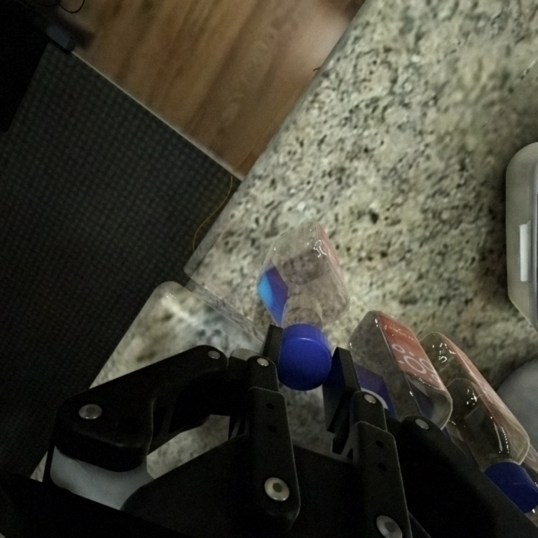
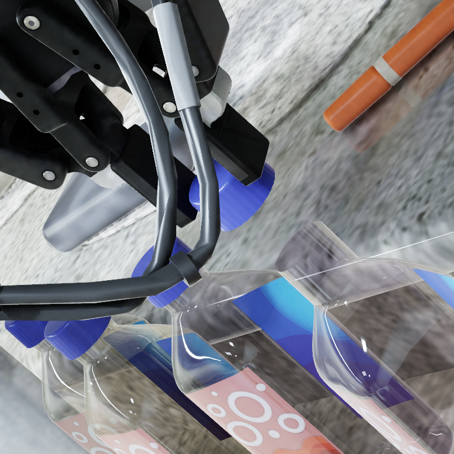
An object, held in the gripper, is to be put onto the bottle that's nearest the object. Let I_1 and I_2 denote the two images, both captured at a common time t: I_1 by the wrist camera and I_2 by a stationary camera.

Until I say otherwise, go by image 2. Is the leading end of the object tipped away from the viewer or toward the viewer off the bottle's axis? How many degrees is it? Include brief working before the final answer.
Leading end at (246, 198)
10 mm back along its center line: (227, 182)
If it were straight, that would be at (227, 180)
The difference has a component of 0.8 px toward the viewer
At about 0.78 px/mm, that's 0.8 / 0.78 = 1.0 mm
Its tail end leans asin(1.0 / 10) = 6° that way, so its leading end points away from the viewer
Final answer: 6° away
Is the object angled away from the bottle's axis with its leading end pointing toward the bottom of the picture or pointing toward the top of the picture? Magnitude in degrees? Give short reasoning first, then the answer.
Leading end at (246, 198)
10 mm back along its center line: (227, 182)
If it were straight, that would be at (227, 180)
The difference has a component of 1.5 px toward the bottom of the picture
At about 2.65 px/mm, that's 1.5 / 2.65 = 0.6 mm
Its tail end leans asin(0.6 / 10) = 3° that way, so its leading end points toward the top of the picture
Final answer: 3° up
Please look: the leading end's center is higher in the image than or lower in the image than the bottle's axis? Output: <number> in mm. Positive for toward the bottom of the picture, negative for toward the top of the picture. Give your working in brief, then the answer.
Leading end at (246, 198), bottle at (299, 246)
Gap along the axis ≈ 29.1 mm
Pushed straight on, it lands at (298, 247)
Its miss has a component of 1.8 px toward the bottom of the picture
Scale that way ≈ 2.6 px/mm
Offset = 1.8 / 2.6 = 0.7 mm
Final answer: +0.7
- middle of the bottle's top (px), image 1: (301, 325)
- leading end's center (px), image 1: (301, 350)
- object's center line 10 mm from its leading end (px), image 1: (301, 358)
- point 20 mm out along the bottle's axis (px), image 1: (300, 342)
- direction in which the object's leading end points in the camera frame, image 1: [0.09, -0.20, 0.98]
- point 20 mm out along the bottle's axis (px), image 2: (263, 212)
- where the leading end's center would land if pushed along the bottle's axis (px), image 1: (302, 325)
